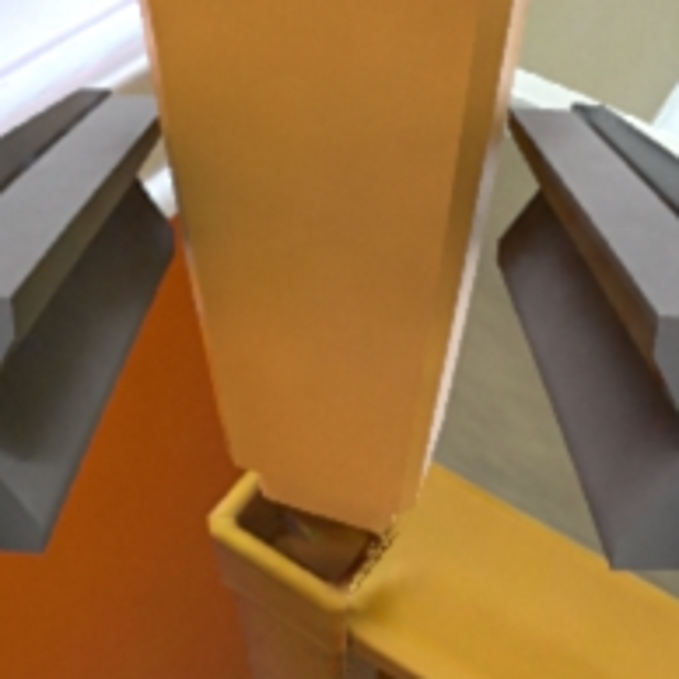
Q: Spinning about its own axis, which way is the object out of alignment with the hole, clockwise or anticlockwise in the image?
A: It's out anticlockwise.
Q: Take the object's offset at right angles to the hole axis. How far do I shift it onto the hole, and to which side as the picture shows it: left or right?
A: 6.8 mm to the left
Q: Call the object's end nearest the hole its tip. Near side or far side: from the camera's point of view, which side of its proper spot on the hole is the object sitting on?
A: Near side
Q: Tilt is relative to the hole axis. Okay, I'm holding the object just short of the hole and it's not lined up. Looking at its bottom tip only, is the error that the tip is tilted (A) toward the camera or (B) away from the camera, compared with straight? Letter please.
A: B
